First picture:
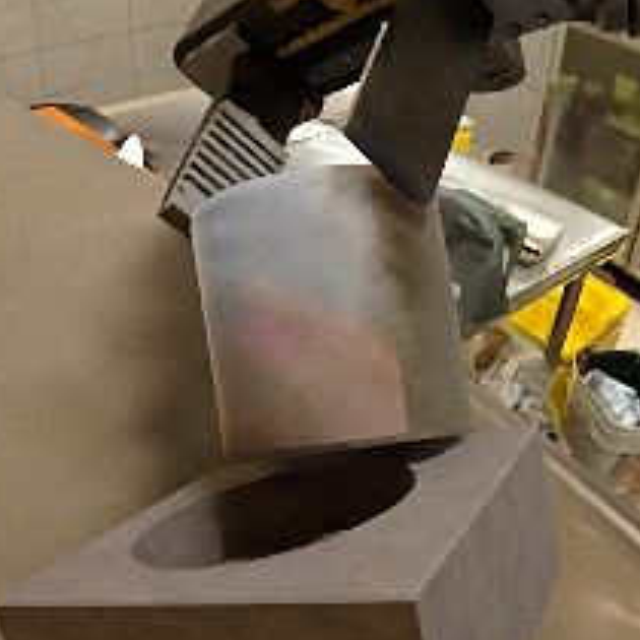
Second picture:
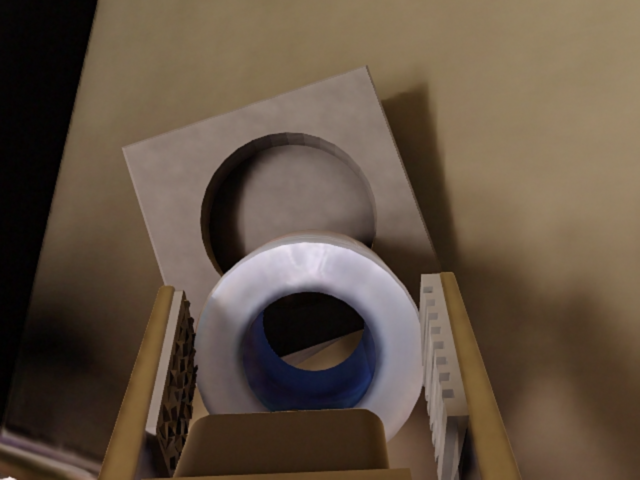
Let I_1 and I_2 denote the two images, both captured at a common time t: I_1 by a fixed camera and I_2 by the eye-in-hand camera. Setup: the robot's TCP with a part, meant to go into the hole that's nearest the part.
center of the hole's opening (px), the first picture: [271, 508]
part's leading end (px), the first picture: [347, 433]
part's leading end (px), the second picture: [313, 320]
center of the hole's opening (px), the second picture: [288, 218]
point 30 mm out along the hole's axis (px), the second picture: [281, 201]
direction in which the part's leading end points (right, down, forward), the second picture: [0.01, -0.05, 1.00]
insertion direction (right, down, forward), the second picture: [0.02, 0.12, 0.99]
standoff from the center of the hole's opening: 5.2 mm
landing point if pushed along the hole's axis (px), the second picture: [314, 320]
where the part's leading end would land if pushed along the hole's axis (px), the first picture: [353, 455]

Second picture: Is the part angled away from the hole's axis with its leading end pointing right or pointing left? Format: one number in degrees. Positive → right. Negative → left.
-0.8

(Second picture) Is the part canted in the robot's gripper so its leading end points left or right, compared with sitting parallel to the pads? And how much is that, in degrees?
left, 0.7°

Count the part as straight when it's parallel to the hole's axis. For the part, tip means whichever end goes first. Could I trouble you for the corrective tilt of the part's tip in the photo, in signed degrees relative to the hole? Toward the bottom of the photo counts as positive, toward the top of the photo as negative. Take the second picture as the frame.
+10.1°

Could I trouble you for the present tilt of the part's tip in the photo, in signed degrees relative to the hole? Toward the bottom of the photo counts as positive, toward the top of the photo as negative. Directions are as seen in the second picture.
-10.1°

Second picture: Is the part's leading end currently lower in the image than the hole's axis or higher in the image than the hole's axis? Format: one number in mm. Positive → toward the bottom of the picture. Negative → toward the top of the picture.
32.5

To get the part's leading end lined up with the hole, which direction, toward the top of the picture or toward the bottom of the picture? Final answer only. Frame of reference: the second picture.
up

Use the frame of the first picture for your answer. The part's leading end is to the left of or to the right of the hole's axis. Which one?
right

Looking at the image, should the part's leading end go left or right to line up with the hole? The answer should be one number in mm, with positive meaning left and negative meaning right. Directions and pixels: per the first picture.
19.2
